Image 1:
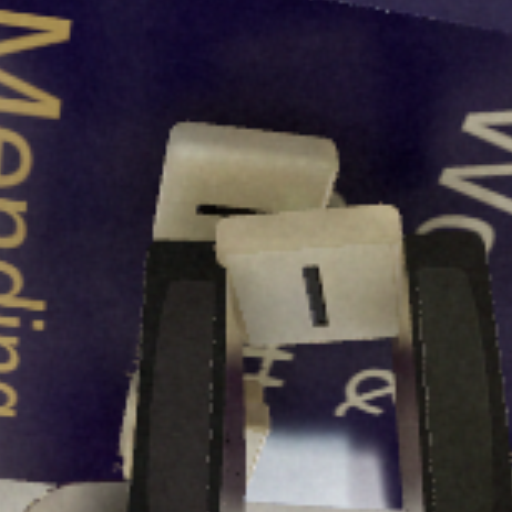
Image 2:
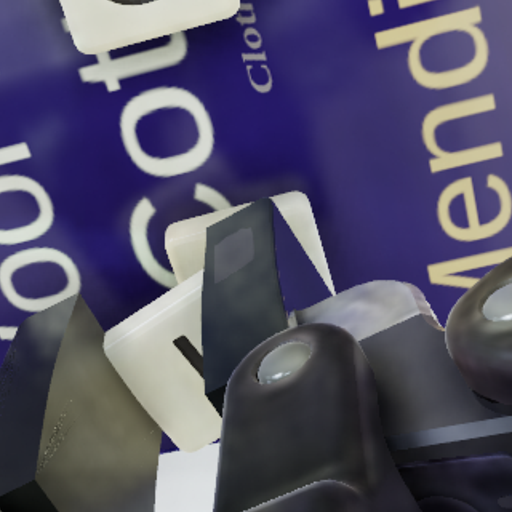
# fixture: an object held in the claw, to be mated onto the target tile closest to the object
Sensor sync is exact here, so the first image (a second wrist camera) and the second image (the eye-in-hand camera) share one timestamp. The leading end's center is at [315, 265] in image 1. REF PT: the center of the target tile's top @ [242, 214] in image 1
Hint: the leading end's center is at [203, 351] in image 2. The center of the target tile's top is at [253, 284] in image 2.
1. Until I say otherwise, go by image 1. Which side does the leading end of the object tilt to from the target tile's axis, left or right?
Right

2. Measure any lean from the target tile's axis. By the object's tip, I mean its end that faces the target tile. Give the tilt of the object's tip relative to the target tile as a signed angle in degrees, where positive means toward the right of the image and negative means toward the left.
+3°

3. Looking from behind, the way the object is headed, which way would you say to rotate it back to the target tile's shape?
Clockwise.

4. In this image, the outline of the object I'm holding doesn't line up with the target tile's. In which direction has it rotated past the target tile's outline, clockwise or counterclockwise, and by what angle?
Counterclockwise, 19°.

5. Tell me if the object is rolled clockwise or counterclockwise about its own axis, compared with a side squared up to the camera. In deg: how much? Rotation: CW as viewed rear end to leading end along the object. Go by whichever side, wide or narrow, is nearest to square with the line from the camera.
Counterclockwise, 6 degrees

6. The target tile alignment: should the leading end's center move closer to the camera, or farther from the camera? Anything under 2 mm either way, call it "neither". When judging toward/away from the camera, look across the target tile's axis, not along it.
neither

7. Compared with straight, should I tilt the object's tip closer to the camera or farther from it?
Farther from the camera.

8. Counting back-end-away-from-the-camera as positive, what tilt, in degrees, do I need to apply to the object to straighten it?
-4 degrees
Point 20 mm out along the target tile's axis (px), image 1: [246, 351]
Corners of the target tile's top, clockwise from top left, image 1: [170, 143], [343, 164], [306, 276], [150, 261]
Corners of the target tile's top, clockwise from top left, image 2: [160, 241], [308, 202], [344, 325], [204, 359]
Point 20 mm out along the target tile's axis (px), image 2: [261, 376]
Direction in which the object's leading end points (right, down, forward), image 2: [0.02, -0.42, 0.91]
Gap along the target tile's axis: 8.9 mm
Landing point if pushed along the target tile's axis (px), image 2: [203, 312]
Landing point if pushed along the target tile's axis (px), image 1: [310, 207]

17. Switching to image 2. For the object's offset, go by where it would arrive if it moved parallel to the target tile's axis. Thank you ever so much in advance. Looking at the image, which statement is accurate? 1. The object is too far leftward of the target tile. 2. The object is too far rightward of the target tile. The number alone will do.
1

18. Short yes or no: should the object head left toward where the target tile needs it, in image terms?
No
